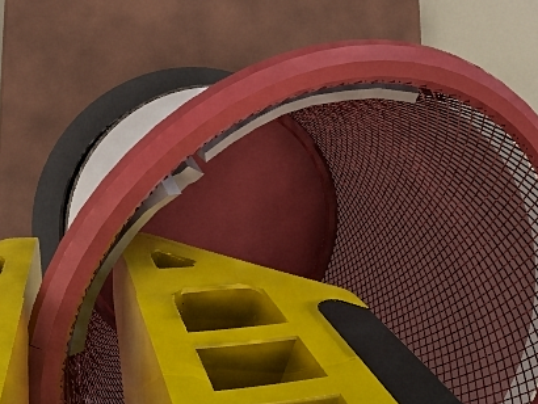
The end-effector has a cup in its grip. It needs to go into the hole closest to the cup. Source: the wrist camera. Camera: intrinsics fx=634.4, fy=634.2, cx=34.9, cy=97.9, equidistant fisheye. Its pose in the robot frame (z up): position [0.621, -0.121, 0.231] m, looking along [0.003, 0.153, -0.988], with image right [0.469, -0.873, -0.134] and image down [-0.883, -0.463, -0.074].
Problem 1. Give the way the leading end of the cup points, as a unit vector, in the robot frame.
[0.05, 0.13, -0.99]

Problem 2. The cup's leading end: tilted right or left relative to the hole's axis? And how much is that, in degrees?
Left, 5°

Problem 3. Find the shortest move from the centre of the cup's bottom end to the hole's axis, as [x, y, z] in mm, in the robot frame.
[-2.9, 1.8, 0.0]

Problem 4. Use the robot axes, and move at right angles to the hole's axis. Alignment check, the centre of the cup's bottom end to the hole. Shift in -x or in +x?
-x

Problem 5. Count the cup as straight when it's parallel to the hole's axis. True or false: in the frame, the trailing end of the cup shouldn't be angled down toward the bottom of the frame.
True

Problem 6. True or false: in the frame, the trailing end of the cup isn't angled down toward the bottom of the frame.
False

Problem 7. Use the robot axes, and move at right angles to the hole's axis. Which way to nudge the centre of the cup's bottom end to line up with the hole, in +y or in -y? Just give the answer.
+y

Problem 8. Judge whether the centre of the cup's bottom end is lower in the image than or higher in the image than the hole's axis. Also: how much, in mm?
Higher, 1.8 mm
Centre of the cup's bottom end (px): (207, 227)
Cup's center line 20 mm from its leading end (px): (225, 245)
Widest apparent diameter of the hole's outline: 264 px
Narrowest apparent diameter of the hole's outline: 254 px
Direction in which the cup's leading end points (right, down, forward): [0.04, -0.03, 1.00]
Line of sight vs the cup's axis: 19°

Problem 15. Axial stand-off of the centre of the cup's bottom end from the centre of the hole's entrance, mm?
Unclear when looking along the axis: about 6 to 27 mm. A look from the side would settle it.
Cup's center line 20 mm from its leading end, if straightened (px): (218, 238)
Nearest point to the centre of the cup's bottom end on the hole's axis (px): (197, 234)
